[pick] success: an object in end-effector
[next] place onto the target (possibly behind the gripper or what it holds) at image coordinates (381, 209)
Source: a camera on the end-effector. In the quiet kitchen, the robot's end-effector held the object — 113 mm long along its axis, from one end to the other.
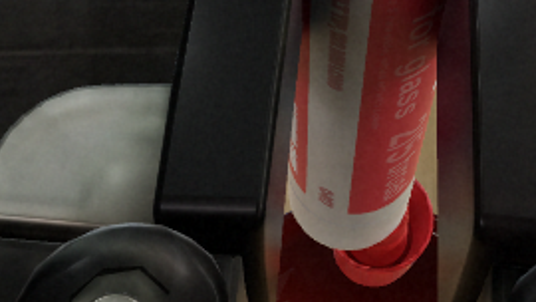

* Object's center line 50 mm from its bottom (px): (365, 41)
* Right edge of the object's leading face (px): (407, 202)
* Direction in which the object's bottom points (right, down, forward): [-0.09, 0.47, 0.88]
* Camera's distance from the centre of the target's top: 17.5 cm
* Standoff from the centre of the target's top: 15.5 mm
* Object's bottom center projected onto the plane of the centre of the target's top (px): (346, 220)
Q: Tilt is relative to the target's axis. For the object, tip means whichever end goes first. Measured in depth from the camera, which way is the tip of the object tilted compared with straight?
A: Toward the camera
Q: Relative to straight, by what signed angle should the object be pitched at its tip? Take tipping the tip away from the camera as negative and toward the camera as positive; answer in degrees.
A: -3°
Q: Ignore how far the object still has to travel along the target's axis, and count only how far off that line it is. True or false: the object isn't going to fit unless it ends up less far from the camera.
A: False
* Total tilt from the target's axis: 3 deg
